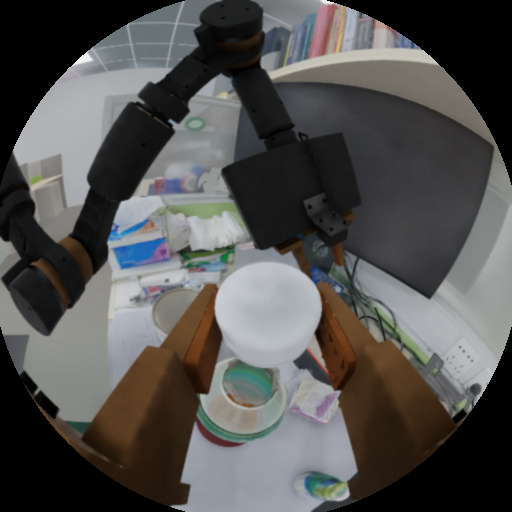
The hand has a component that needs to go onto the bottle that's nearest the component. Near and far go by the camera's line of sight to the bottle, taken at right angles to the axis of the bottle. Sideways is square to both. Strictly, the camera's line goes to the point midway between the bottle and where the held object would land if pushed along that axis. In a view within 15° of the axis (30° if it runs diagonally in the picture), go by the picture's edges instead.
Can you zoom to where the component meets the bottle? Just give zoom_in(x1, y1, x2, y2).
zoom_in(180, 260, 360, 440)
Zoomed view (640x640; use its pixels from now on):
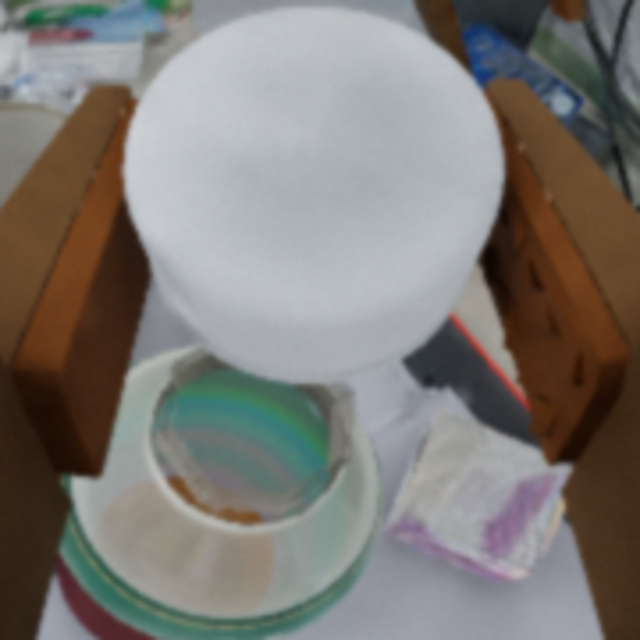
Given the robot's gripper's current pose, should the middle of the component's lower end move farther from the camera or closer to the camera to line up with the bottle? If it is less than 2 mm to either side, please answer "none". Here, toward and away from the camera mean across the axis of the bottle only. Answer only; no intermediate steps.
closer
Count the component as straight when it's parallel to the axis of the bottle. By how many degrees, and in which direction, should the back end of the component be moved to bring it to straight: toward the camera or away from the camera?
14.1°, away from the camera
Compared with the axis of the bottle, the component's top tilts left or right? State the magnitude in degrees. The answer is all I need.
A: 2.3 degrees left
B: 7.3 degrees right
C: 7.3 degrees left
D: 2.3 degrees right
C
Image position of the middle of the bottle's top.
(260, 413)
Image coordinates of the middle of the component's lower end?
(311, 229)
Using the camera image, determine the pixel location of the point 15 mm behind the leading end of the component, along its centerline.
(314, 143)
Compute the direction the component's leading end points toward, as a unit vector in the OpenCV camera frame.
[0.04, 0.73, 0.68]
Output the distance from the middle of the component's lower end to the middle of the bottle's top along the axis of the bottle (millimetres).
29.7 mm
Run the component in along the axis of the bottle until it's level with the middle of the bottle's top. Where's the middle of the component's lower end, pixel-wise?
(261, 357)
